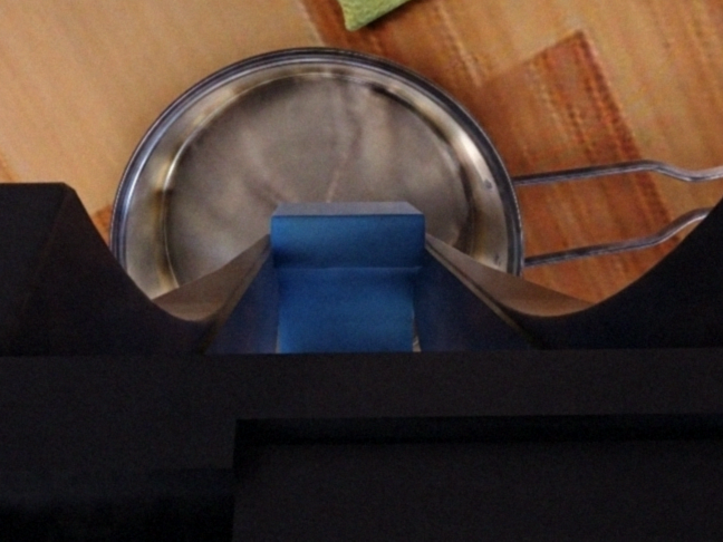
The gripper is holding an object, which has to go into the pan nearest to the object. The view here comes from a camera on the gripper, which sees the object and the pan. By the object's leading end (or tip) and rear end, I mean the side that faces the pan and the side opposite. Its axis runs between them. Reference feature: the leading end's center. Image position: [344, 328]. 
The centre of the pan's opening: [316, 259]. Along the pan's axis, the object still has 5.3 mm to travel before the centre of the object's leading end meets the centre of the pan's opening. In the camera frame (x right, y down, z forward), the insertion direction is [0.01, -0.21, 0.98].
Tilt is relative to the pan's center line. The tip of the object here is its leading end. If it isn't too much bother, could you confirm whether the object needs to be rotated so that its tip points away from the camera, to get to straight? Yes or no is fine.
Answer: No

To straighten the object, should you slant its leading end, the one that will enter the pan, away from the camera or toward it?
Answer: toward

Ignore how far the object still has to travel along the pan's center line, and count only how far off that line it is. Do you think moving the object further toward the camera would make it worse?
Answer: No

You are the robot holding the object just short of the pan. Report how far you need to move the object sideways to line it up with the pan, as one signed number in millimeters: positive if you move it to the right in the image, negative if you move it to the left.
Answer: -6.7 mm
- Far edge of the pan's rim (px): [316, 439]
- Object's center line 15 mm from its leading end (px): [346, 347]
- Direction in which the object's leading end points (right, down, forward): [0.00, -0.12, 0.99]
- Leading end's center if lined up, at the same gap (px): [316, 265]
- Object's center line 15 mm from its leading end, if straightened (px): [345, 354]
